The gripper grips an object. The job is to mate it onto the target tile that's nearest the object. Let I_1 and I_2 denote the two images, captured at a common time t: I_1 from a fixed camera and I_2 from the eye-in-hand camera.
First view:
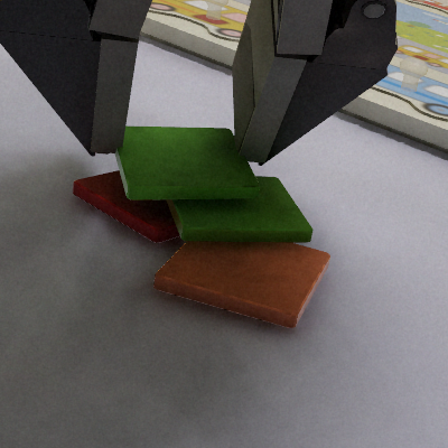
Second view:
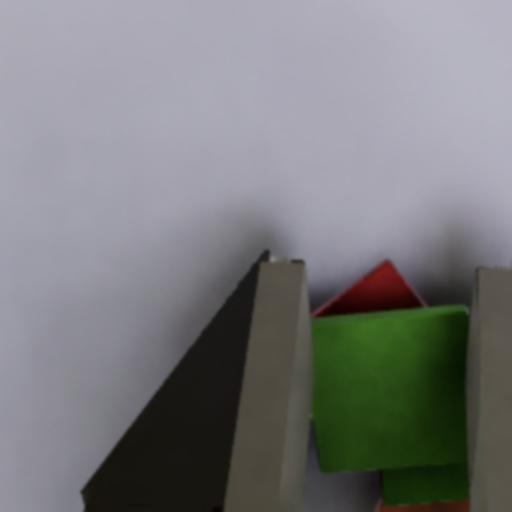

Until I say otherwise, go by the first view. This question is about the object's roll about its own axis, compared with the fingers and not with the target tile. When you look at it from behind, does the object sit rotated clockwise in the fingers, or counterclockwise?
counterclockwise
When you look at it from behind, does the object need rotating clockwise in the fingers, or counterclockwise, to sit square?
clockwise
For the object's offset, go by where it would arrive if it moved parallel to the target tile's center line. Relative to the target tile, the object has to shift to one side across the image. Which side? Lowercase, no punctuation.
right
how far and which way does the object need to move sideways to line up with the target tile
11.5 mm right
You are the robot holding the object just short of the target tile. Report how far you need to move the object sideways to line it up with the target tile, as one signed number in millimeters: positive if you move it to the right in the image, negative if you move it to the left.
+11.5 mm
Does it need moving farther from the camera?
No.
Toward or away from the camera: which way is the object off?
Away from the camera
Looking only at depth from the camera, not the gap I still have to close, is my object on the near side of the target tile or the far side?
It's on the far side.
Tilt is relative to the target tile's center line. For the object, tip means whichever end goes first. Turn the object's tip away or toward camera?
toward
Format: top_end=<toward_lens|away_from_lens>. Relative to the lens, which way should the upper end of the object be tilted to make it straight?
top_end=away_from_lens
